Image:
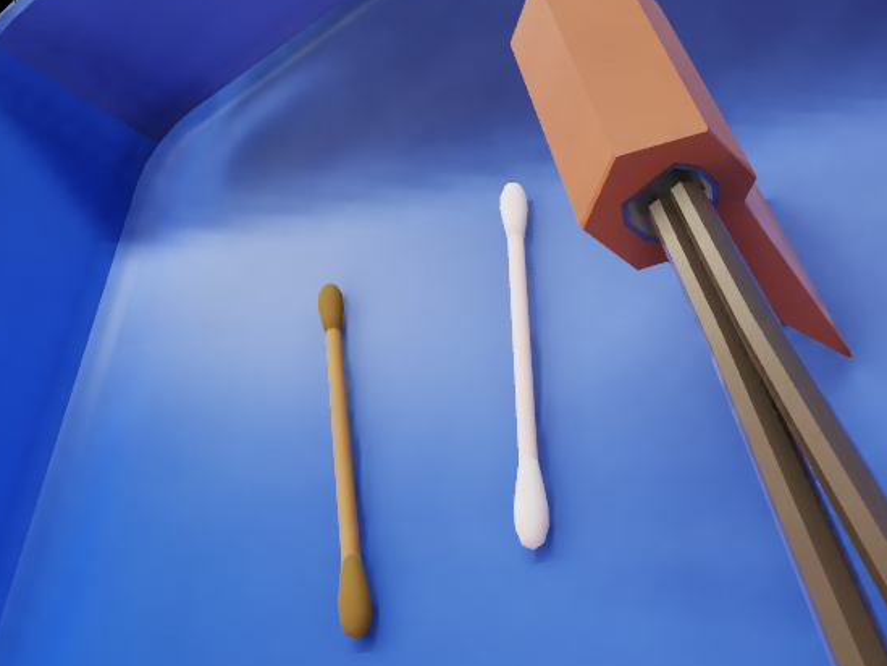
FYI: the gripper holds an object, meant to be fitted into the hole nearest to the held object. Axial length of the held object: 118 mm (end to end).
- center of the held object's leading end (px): (677, 204)
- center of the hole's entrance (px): (671, 203)
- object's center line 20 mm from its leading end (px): (751, 353)
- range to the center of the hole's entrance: 11.1 cm
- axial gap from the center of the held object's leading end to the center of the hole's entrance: 1.0 mm
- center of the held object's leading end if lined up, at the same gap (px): (674, 209)
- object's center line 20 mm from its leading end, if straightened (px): (747, 348)
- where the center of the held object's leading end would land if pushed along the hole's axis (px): (674, 198)

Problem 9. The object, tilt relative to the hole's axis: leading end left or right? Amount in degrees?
1° left

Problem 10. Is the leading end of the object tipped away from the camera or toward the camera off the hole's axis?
toward

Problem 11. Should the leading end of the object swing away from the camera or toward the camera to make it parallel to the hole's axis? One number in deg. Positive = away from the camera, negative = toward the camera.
3
